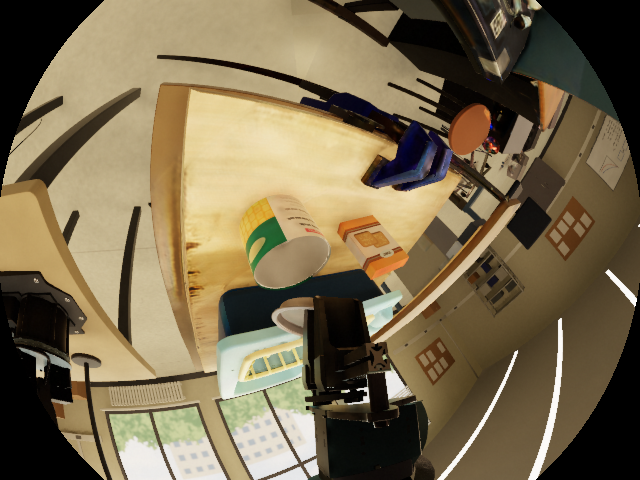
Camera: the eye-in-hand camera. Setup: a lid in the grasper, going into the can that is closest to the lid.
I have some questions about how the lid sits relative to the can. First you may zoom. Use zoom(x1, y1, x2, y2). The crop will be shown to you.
zoom(230, 220, 400, 390)
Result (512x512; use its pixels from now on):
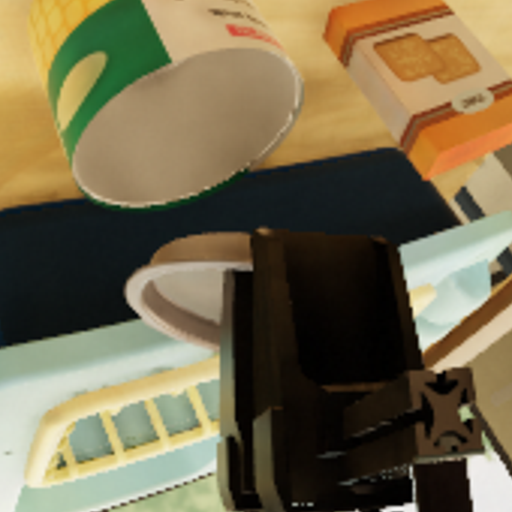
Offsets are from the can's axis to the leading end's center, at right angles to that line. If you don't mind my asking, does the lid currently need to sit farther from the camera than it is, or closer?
closer
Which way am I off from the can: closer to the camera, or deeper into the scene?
Deeper into the scene.
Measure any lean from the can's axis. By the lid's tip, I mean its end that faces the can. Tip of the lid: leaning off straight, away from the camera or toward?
Away
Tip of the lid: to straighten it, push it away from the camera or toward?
Toward
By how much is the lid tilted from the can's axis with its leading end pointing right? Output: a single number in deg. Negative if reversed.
33
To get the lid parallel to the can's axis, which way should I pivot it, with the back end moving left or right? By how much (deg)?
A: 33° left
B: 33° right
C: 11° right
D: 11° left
B
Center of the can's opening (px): (190, 133)
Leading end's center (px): (270, 289)
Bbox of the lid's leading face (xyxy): [151, 232, 391, 331]
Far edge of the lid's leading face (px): (283, 330)
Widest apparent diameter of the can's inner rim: 237 px
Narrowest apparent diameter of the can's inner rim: 131 px
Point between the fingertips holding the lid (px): (298, 246)
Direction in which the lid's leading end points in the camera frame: [0.14, -0.73, 0.67]
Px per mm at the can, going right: 3.8
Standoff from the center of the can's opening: 45.6 mm
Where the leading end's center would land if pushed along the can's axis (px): (195, 143)
